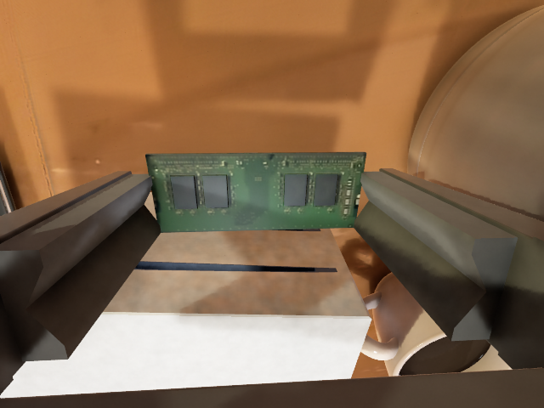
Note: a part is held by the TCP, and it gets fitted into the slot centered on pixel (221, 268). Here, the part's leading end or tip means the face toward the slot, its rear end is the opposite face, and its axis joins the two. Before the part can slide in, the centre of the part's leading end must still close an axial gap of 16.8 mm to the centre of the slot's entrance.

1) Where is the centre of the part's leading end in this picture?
(259, 229)
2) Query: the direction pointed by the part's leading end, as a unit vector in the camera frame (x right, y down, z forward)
[-0.01, 0.90, 0.44]
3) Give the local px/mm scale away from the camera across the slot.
1.7
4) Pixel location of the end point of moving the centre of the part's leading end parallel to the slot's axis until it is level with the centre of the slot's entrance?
(255, 266)
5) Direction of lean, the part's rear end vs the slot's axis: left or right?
left
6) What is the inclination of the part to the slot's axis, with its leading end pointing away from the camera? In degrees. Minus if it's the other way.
-1
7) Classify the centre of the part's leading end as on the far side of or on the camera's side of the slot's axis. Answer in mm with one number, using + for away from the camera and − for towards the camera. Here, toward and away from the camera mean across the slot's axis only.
1.8
